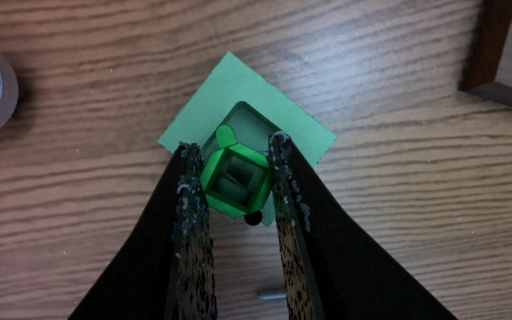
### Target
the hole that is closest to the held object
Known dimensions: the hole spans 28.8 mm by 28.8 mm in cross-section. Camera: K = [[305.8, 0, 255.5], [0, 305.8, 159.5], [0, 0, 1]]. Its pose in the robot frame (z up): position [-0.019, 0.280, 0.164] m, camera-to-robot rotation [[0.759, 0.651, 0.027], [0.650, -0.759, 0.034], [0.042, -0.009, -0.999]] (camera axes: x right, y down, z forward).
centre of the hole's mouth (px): [246, 146]
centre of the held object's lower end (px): [240, 171]
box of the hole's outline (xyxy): [197, 97, 295, 196]
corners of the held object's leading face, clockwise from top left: [225, 128], [282, 156], [255, 213], [197, 186]
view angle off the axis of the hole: 3°
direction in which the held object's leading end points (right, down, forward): [-0.03, -0.01, 1.00]
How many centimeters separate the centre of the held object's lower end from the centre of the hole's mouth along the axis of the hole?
Can't tell exactly from nearly end-on: probably 0.00 to 0.50 cm. A look from the side would help.
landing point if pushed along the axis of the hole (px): [240, 171]
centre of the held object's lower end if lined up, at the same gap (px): [246, 146]
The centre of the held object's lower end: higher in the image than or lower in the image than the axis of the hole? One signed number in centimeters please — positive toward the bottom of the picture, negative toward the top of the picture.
1.00
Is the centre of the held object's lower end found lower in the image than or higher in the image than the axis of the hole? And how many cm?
1.00 cm lower
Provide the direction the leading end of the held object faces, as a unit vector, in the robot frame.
[-0.01, 0.02, -1.00]
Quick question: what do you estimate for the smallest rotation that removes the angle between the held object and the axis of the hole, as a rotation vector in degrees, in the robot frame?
[-1, 0, 0]
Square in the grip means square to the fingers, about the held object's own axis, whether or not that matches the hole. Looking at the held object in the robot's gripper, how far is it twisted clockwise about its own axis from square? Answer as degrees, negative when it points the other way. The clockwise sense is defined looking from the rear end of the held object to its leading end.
32
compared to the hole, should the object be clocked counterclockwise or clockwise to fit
clockwise
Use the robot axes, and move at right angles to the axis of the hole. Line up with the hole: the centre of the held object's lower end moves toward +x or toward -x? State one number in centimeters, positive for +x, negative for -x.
-0.45
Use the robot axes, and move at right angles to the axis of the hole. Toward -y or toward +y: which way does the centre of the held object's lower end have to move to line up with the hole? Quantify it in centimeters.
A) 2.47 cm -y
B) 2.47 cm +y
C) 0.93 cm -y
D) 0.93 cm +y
D
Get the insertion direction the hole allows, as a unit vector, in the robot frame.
[0.00, 0.00, -1.00]
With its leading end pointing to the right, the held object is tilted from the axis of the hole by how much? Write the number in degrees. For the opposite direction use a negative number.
1
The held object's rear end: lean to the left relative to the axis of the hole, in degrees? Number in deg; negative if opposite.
1
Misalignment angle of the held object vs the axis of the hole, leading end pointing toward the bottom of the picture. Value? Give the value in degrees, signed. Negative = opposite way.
-1
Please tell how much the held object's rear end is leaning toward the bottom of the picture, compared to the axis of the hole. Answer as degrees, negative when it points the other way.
1
